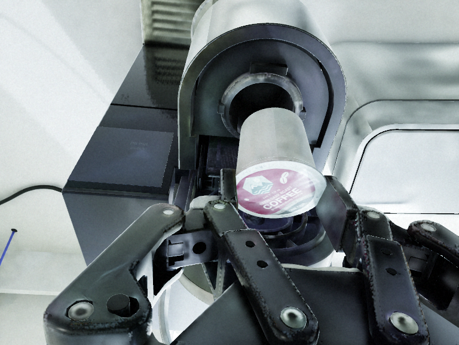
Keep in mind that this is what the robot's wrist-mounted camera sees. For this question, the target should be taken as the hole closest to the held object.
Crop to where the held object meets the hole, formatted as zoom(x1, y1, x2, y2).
zoom(160, 10, 410, 260)
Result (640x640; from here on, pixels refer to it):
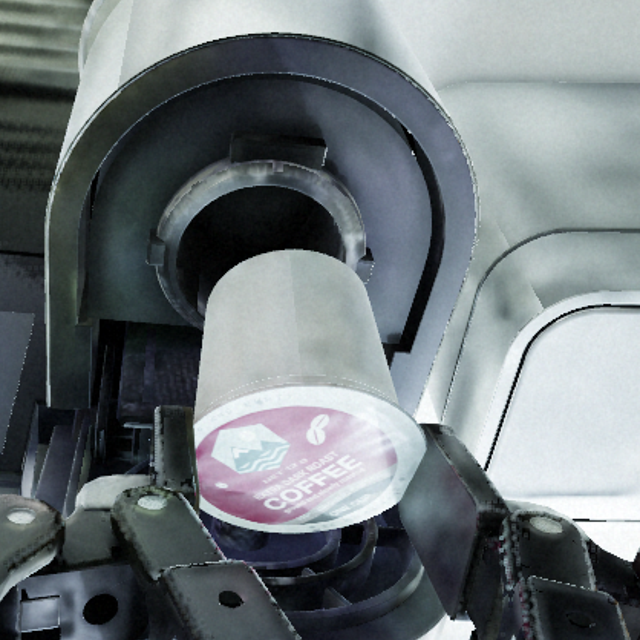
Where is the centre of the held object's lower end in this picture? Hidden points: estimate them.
(286, 310)
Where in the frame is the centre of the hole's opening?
(260, 264)
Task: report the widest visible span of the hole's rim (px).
170 px
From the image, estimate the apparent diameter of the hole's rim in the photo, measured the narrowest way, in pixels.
145 px
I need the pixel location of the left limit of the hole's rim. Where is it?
(176, 277)
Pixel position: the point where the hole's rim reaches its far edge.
(269, 332)
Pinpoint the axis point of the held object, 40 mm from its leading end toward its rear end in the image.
(297, 449)
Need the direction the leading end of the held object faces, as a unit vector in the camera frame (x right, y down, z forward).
[0.03, -0.78, 0.63]
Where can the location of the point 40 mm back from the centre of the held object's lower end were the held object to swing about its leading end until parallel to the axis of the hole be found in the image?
(303, 426)
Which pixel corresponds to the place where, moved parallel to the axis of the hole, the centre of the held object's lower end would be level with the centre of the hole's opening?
(274, 230)
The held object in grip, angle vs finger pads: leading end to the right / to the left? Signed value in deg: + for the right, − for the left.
0
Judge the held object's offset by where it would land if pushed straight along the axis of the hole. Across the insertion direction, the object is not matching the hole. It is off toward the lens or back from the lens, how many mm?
Toward the lens, 9.6 mm.
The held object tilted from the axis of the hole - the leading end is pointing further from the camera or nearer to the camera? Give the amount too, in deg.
nearer, 9°
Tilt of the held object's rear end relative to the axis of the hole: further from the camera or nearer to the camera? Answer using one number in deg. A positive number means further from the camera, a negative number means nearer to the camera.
+9
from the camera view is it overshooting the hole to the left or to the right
to the right
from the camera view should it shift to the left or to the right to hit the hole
to the left
